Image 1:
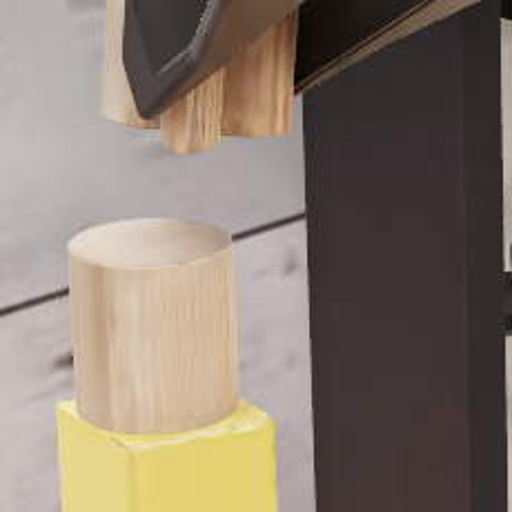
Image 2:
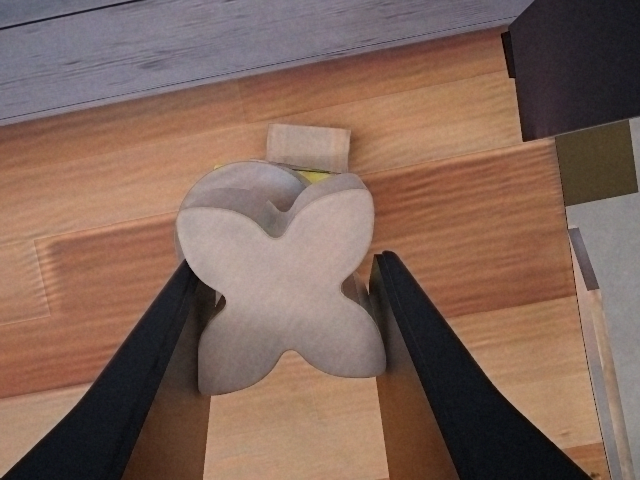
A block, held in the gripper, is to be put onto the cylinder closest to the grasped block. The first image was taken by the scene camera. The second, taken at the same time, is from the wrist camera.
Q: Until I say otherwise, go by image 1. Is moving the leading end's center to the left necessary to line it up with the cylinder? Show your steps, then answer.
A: Leading end at (195, 125), cylinder at (149, 241)
Gap along the axis ≈ 19.3 mm
Pushed straight on, it lands at (200, 233)
Its miss has a component of 50.7 px to the right
Scale that way ≈ 5.85 px/mm
Offset = 50.7 / 5.85 = 8.7 mm
Answer: Yes
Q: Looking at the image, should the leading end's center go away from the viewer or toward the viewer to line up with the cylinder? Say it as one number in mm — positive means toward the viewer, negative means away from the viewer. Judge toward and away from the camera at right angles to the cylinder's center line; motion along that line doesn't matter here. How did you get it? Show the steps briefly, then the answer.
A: Leading end at (195, 125), cylinder at (149, 241)
Gap along the axis ≈ 19.3 mm
Pushed straight on, it lands at (200, 233)
Its miss has a component of 6.2 px away from the viewer
Scale that way ≈ 1.73 px/mm
Offset = 6.2 / 1.73 = 3.6 mm
Answer: 3.6
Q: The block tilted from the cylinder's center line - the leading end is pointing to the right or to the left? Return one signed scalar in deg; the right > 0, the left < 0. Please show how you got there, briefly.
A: Leading end at (195, 125)
10 mm back along its center line: (198, 69)
If it were straight, that would be at (193, 68)
The difference has a component of 5.5 px to the right
At about 5.92 px/mm, that's 5.5 / 5.92 = 0.9 mm
Its tail end leans asin(0.9 / 10) = 5° that way, so its leading end points to the left
Answer: -5
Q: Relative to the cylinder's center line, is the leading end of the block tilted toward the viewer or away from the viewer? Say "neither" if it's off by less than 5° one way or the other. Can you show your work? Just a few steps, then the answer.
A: Leading end at (195, 125)
10 mm back along its center line: (198, 69)
If it were straight, that would be at (193, 68)
The difference has a component of 0.7 px toward the viewer
At about 1.52 px/mm, that's 0.7 / 1.52 = 0.5 mm
Its tail end leans asin(0.5 / 10) = 3° that way, so its leading end points away from the viewer
Answer: neither
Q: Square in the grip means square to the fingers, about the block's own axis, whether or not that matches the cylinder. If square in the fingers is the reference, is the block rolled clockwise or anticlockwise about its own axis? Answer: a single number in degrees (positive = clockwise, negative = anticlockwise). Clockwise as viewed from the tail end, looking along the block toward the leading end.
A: -5
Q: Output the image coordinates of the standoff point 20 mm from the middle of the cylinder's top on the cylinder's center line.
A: (144, 128)
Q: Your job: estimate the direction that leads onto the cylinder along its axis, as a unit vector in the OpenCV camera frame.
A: [0.04, 0.95, 0.32]
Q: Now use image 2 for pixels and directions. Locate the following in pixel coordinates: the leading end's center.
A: (289, 256)
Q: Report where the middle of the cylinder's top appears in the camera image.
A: (249, 237)
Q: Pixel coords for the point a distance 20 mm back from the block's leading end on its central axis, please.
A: (284, 286)
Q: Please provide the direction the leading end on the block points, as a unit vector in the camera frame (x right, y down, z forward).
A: [-0.01, -0.17, 0.99]
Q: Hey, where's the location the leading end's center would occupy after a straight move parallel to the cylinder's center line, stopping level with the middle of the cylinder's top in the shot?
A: (299, 245)
